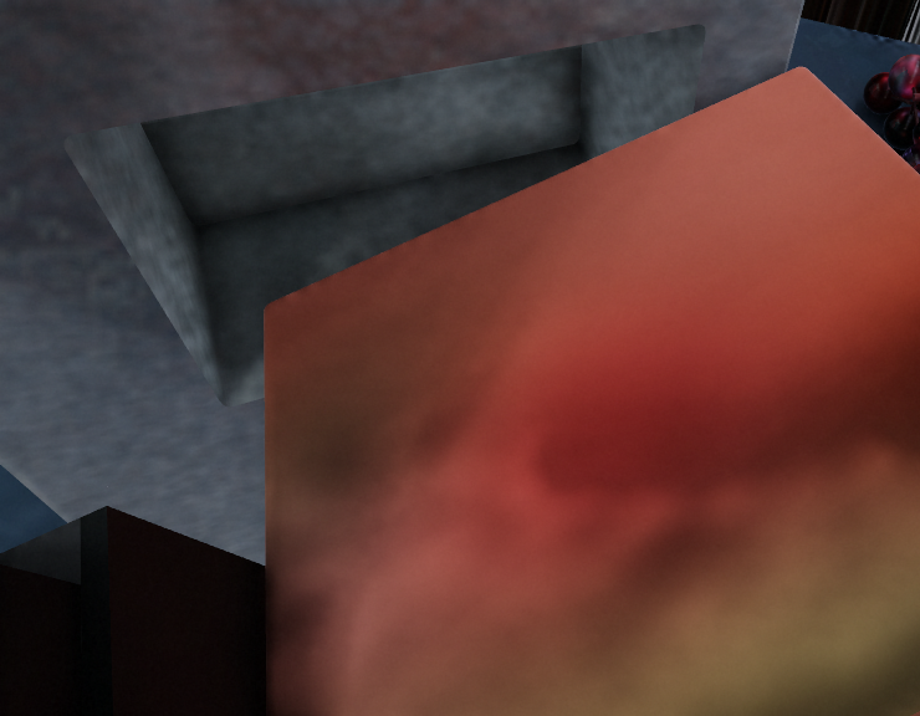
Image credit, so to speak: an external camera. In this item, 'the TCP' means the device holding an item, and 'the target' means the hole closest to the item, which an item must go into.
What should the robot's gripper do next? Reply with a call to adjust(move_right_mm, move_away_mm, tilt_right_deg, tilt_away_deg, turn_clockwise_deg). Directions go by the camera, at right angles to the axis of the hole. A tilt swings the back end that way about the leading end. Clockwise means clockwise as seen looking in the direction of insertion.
adjust(-10.8, -7.2, 4, 11, 17)
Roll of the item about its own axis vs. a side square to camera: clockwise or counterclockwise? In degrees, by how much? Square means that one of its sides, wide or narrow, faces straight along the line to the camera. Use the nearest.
0 degrees
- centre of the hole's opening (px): (448, 230)
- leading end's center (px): (590, 303)
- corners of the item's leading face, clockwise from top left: (258, 298), (801, 56), (832, 307), (431, 488)
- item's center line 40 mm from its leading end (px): (727, 612)
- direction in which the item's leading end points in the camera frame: [-0.31, -0.66, 0.68]
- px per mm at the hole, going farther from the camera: 6.5
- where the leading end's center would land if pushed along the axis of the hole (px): (550, 230)
